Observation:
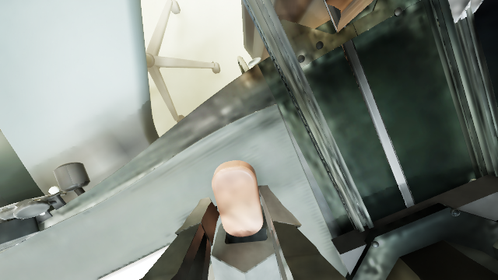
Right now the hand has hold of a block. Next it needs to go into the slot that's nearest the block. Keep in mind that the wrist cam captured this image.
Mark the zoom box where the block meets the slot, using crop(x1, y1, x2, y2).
crop(180, 130, 330, 280)
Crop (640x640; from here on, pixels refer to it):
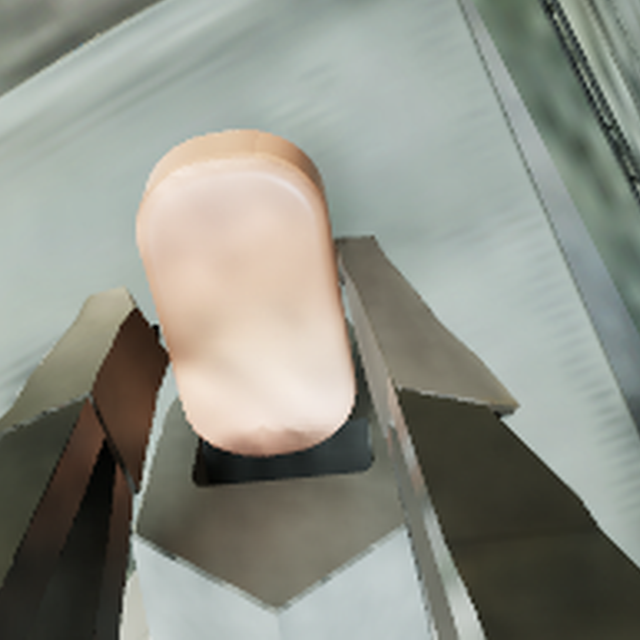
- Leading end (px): [281, 435]
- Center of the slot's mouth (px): [282, 451]
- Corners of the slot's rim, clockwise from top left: [199, 434], [368, 418], [375, 471], [189, 488]
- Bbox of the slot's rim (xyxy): [189, 418, 375, 488]
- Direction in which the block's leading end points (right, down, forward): [0.15, 0.93, 0.33]
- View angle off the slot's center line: 47.8°
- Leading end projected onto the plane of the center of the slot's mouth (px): [283, 449]
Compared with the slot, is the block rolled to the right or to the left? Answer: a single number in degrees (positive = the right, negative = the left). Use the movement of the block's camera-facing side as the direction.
1.6
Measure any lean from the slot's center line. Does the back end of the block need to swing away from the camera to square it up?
Yes
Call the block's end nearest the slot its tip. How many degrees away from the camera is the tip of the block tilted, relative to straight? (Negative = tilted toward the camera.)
8.4°
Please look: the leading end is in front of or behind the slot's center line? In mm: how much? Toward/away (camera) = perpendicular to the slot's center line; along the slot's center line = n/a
0.4 mm behind
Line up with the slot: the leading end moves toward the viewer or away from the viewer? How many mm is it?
0.4 mm toward
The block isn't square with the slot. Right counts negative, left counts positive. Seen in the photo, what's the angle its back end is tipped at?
3.1°
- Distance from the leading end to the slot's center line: 0.4 mm
